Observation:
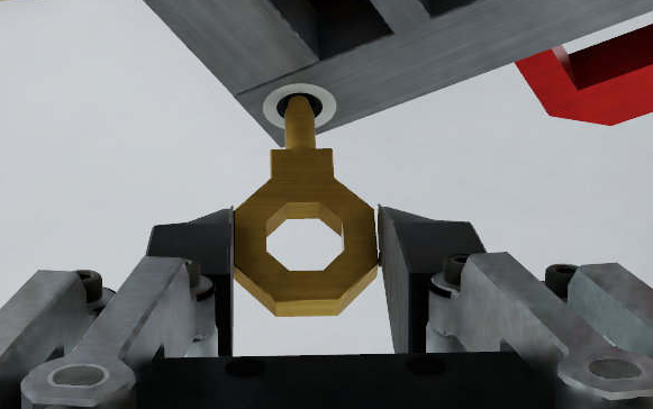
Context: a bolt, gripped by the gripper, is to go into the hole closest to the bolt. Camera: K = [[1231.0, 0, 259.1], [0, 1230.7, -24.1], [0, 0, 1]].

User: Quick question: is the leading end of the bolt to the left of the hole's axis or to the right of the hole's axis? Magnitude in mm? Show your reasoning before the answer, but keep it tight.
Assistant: Leading end at (298, 100), hole at (299, 107)
Gap along the axis ≈ 0.8 mm
Pushed straight in, it lands at (298, 97)
Its miss has a component of 0.6 px to the left
Scale that way ≈ 4.94 px/mm
Offset = 0.6 / 4.94 = 0.1 mm
=> 0.1 mm left
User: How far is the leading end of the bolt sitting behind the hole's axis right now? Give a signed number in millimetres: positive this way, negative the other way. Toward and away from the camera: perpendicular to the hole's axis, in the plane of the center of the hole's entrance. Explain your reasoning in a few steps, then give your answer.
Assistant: Leading end at (298, 100), hole at (299, 107)
Gap along the axis ≈ 0.8 mm
Pushed straight in, it lands at (298, 97)
Its miss has a component of 10.3 px toward the viewer
Scale that way ≈ 3.16 px/mm
Offset = 10.3 / 3.16 = 3.3 mm
=> -3.3
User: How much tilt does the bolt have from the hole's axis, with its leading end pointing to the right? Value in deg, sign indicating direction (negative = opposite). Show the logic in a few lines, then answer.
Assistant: Leading end at (298, 100)
30 mm back along its center line: (304, 231)
If it were straight, that would be at (305, 226)
The difference has a component of 1.5 px to the left
At about 5.43 px/mm, that's 1.5 / 5.43 = 0.3 mm
Its back end leans asin(0.3 / 30) = 1° that way, so its leading end points to the right
=> +1
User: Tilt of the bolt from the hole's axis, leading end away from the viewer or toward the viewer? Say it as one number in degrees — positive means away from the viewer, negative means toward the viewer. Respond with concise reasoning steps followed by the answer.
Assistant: If it were straight, the bolt would be seen about 50° from end-on
It's seen about 54° from end-on
Its back end leans 54 - 50 = 4° away from the viewer, so its leading end points toward the viewer
=> -4
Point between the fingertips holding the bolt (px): (302, 215)
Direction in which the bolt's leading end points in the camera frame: [-0.01, -0.75, 0.67]
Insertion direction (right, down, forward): [-0.02, -0.70, 0.71]
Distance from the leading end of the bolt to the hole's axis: 3.3 mm
